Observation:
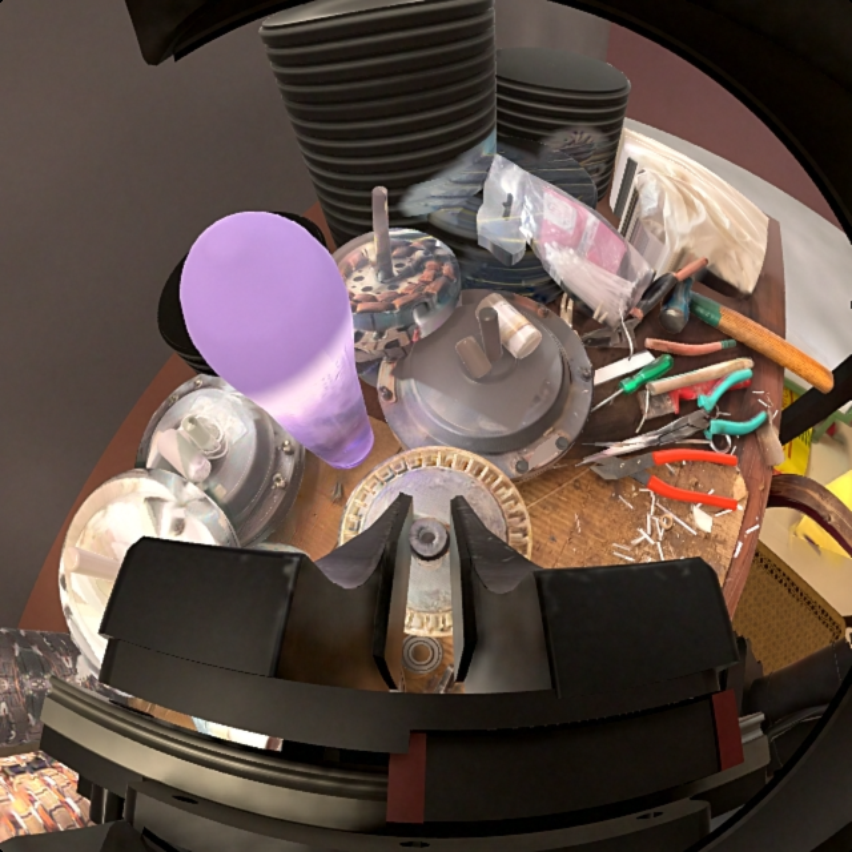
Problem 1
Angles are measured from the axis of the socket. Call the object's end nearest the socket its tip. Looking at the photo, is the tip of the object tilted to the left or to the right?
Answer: To the left.
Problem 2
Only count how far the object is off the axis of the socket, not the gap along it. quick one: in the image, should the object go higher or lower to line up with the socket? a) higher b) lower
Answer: a
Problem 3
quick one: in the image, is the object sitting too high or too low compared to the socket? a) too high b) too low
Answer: b
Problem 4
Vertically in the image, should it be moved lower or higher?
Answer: Higher
